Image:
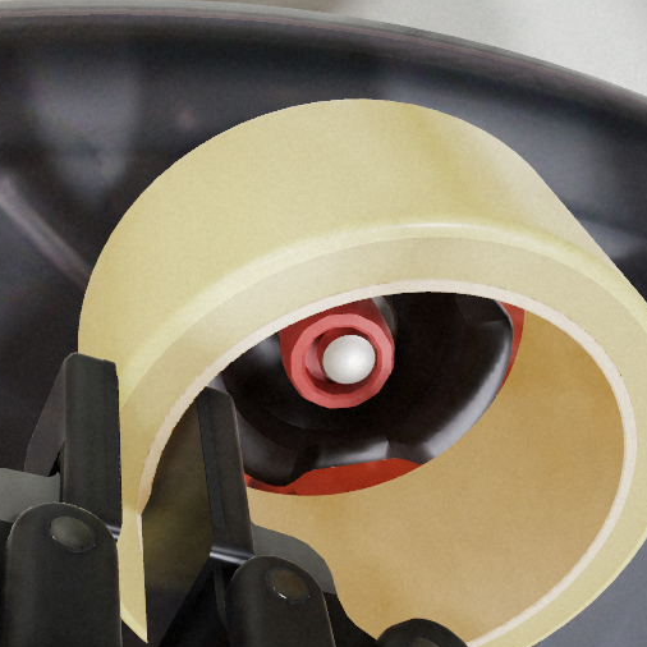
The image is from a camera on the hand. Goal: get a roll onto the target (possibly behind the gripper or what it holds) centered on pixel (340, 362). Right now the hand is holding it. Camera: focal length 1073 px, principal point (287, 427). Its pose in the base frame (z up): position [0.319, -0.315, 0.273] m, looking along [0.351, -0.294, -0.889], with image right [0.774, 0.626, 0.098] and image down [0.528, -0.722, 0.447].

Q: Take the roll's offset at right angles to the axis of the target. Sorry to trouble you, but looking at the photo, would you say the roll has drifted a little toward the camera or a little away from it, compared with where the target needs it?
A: toward
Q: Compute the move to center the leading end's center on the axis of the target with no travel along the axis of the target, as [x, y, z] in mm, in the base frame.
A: [8.7, -5.4, 0.0]
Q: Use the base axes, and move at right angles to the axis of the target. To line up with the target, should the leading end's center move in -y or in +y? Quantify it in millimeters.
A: -y, 5.4 mm
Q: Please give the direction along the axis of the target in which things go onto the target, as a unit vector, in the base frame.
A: [0.00, 0.00, -1.00]
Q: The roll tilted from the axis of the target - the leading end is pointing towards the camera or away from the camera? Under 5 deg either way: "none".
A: towards
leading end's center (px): (334, 344)
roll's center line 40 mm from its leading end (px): (379, 470)
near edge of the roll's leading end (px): (251, 115)
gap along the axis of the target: 13.2 mm
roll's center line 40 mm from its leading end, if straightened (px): (368, 437)
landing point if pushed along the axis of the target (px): (325, 319)
